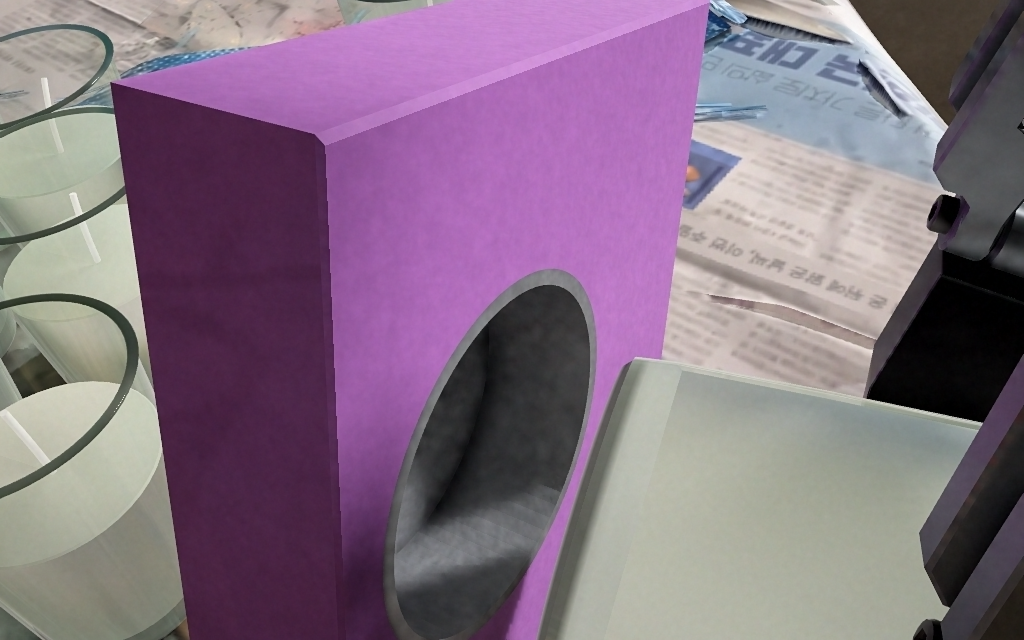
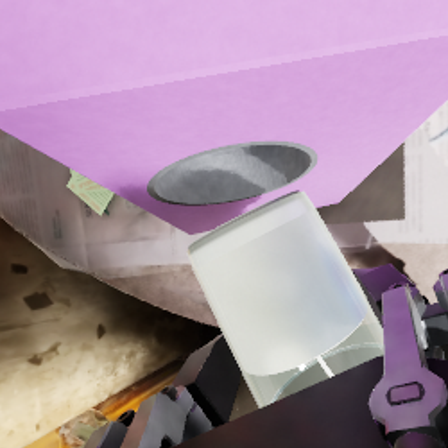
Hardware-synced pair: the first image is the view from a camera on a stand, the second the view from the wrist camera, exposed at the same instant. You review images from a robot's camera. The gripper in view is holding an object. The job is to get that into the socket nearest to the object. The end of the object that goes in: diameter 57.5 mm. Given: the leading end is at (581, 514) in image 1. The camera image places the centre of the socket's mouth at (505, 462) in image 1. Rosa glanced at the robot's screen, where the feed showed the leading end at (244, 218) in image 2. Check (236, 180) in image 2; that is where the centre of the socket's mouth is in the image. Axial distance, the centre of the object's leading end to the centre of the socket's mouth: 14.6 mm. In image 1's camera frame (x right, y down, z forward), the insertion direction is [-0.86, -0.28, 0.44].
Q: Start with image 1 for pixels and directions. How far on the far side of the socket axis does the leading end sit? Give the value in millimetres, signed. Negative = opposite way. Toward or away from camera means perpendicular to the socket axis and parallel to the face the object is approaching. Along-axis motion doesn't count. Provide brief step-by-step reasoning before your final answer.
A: Image 1: leading end at (581, 514), socket at (505, 462)
Image 2: leading end at (244, 218), socket at (236, 180)
Let g be the gap along the axis, d the offset away from image 1's camera, and s the offset downward in image 1
s ≈ 3.2 mm
In image 1 it looks 14.1 mm out along the axis: 0.92 g + 0.4 d = 14.1
In image 2 it looks -0.7 mm across the axis (right is positive): 0.76 d - 0.65 s = -0.7
Solving: g = 14.5 mm, d = 1.8 mm
=> 1.8
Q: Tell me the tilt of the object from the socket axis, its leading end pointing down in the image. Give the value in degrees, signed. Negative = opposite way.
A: 4
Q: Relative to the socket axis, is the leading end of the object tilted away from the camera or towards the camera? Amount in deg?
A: 15° towards
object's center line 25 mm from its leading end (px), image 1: (737, 565)
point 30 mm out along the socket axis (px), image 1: (676, 530)
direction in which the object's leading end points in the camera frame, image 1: [-0.94, -0.27, 0.18]
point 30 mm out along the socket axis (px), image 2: (255, 254)
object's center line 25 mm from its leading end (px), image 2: (272, 273)
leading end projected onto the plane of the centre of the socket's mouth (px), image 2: (235, 183)
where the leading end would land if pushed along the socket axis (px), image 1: (502, 482)
